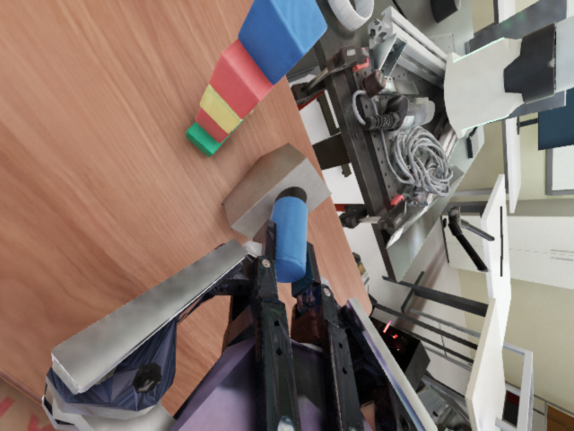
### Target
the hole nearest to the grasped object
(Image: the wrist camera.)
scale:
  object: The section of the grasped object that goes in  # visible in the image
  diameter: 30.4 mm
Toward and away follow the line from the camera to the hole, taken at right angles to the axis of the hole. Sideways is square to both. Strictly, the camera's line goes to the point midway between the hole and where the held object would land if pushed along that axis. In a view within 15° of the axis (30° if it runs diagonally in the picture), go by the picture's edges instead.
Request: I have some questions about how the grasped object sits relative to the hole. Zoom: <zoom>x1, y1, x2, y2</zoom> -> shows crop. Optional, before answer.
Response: <zoom>240, 170, 410, 340</zoom>
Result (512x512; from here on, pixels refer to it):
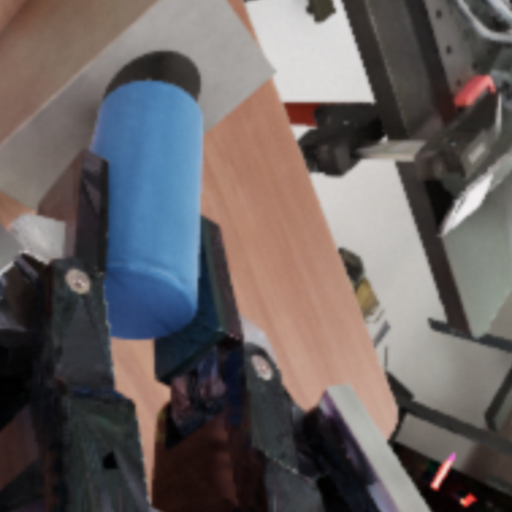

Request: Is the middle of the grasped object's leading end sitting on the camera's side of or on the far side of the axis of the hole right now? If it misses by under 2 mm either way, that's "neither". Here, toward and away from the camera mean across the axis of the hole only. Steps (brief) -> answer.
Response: Leading end at (150, 120), hole at (152, 98)
Gap along the axis ≈ 10.7 mm
Pushed straight in, it lands at (136, 100)
Its miss has a component of 7.2 px towards the camera
Scale that way ≈ 2.5 px/mm
Offset = 7.2 / 2.5 = 2.9 mm
So: camera's side

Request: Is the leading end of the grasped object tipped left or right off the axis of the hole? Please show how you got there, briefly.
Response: Leading end at (150, 120)
50 mm back along its center line: (132, 265)
If it were straight, that would be at (237, 244)
The difference has a component of 96.7 px left
At about 4.45 px/mm, that's 96.7 / 4.45 = 21.7 mm
Its tail end leans asin(21.7 / 50) = 26° that way, so its leading end points right
So: right

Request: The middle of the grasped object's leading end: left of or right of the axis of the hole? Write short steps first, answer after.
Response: Leading end at (150, 120), hole at (152, 98)
Gap along the axis ≈ 10.7 mm
Pushed straight in, it lands at (136, 100)
Its miss has a component of 14.0 px left
Scale that way ≈ 3.3 px/mm
Offset = 14.0 / 3.3 = 4.2 mm
So: left
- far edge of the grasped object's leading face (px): (171, 155)
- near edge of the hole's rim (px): (127, 62)
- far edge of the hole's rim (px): (174, 129)
